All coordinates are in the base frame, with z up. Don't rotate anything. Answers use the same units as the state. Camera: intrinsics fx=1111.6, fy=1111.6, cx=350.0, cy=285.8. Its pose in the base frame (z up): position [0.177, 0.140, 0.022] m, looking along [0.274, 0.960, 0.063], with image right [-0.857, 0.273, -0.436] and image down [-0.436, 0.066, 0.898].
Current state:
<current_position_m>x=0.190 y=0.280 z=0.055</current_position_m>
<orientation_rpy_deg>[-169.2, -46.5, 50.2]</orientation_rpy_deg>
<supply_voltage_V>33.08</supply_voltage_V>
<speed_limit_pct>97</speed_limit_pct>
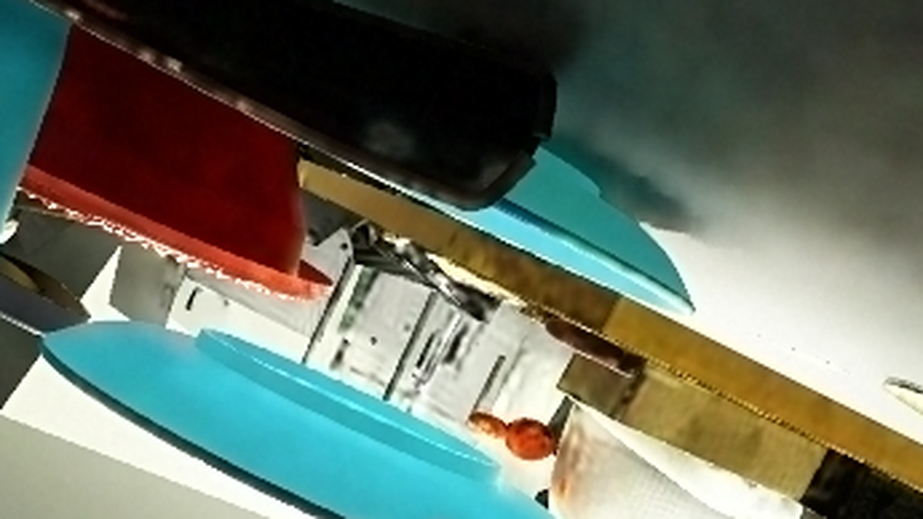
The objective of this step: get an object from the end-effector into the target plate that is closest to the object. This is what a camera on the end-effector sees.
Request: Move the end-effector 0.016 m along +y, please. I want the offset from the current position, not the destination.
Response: x=0.000 y=0.016 z=0.000
